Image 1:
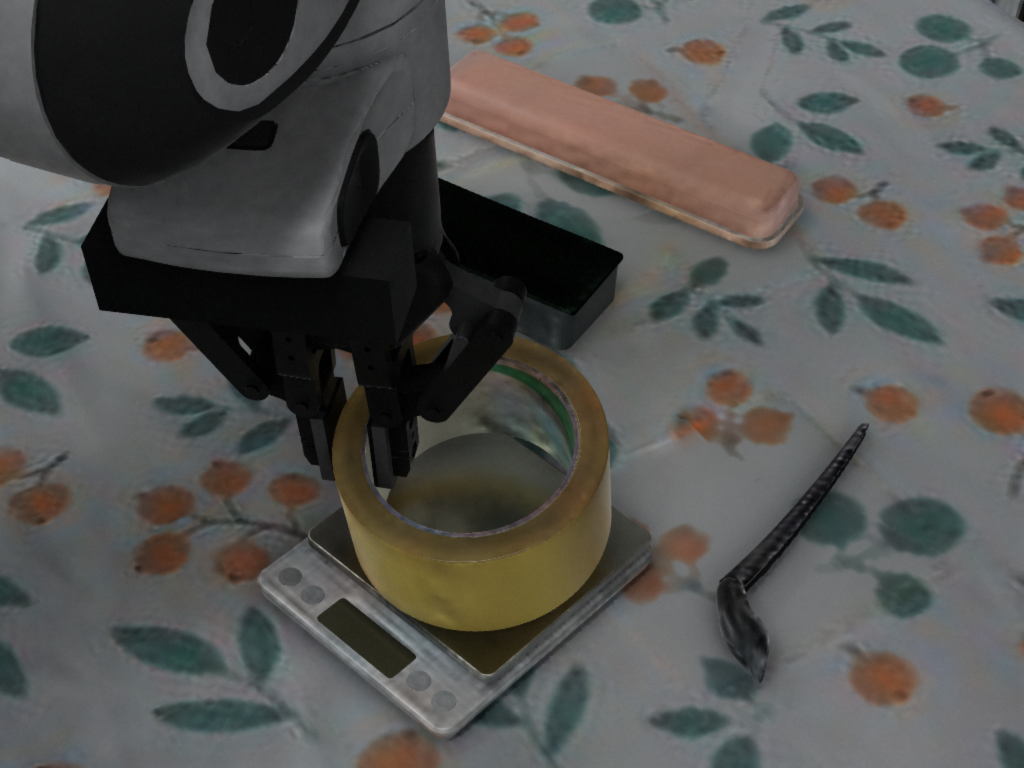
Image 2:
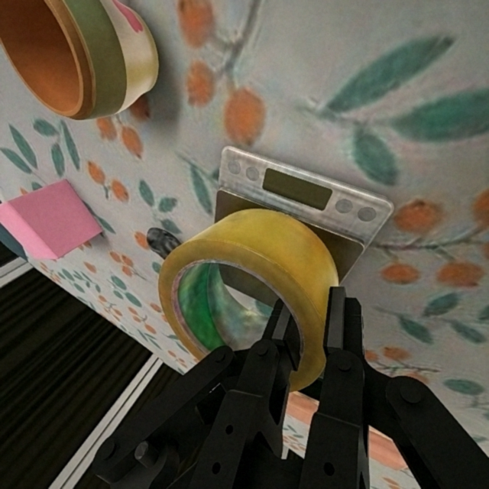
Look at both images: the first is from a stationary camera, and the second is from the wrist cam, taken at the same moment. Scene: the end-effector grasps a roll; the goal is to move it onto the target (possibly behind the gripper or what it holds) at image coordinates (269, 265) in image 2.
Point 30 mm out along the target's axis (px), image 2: (253, 294)
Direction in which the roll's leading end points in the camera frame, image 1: [0.06, 0.58, 0.81]
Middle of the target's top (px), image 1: (479, 534)
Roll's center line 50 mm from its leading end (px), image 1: (470, 445)
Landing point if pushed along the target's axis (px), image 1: (480, 533)
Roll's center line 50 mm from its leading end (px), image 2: (231, 322)
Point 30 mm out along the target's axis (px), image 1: (481, 483)
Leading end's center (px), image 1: (481, 515)
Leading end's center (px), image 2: (263, 275)
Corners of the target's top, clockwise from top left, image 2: (215, 186), (369, 245), (310, 326), (209, 277)

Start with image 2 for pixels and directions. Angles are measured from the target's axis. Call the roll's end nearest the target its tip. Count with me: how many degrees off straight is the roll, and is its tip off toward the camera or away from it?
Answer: 11.3 degrees, away from the camera.

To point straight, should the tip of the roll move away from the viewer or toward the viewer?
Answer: toward
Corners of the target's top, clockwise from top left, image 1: (300, 533), (473, 408), (657, 535), (487, 681)
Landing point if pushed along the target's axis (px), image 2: (269, 266)
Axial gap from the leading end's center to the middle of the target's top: 11.3 mm

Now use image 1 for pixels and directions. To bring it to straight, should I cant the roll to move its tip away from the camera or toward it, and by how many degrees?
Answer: Tip toward the camera, 10.5°

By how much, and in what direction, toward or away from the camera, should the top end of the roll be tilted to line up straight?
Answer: 10.5° away from the camera
